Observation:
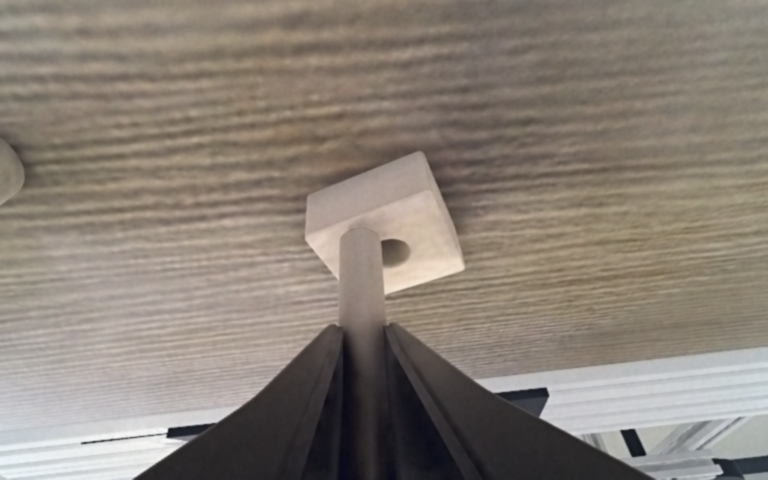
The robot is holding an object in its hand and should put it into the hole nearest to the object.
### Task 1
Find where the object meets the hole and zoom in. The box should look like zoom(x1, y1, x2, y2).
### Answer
zoom(260, 140, 510, 390)
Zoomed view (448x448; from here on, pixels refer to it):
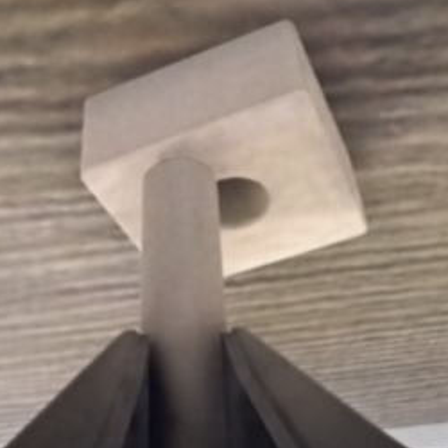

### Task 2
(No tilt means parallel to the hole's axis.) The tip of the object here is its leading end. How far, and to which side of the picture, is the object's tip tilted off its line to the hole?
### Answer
2° to the right

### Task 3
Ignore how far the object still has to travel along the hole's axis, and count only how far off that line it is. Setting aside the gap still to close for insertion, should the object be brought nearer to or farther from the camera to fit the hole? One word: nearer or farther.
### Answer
farther

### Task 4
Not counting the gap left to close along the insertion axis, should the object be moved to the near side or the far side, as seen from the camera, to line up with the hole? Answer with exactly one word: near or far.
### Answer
far

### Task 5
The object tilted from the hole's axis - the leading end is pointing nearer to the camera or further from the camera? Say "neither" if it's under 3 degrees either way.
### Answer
neither

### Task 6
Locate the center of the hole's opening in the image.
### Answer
[232, 206]

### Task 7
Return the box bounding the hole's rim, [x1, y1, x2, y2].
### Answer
[195, 180, 269, 229]

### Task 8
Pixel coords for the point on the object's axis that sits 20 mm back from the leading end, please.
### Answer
[182, 323]

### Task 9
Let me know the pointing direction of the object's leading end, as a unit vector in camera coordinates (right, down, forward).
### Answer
[-0.05, -0.73, 0.68]

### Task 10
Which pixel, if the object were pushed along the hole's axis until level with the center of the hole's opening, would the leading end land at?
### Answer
[178, 161]

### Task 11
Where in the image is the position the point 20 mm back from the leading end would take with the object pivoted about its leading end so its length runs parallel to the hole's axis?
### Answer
[188, 322]
